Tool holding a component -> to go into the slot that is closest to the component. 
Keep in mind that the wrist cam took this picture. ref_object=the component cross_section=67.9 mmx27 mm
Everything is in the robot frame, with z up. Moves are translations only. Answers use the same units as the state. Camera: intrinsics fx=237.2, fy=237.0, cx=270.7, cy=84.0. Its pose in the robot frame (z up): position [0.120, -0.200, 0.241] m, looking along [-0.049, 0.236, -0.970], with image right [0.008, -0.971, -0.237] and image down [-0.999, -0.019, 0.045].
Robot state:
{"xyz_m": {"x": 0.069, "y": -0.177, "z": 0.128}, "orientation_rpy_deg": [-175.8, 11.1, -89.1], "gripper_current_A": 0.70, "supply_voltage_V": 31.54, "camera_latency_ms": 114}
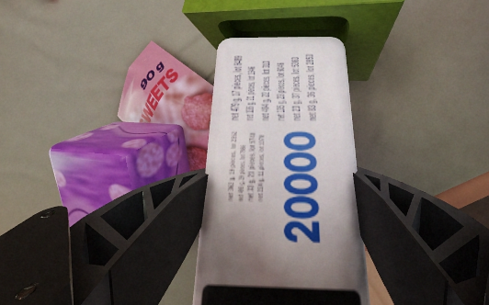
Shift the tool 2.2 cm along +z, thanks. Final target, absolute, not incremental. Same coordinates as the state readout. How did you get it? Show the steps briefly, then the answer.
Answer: Now at {"x": 0.069, "y": -0.177, "z": 0.128}
Move by {"x": 0.000, "y": 0.000, "z": 0.022}
x: 0.069 + 0.000 = 0.069
y: -0.177 + 0.000 = -0.177
z: 0.128 + 0.022 = 0.150
=> {"x": 0.069, "y": -0.177, "z": 0.150}
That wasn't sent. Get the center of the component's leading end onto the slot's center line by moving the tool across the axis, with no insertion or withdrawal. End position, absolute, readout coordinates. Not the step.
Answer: {"x": 0.070, "y": -0.178, "z": 0.132}
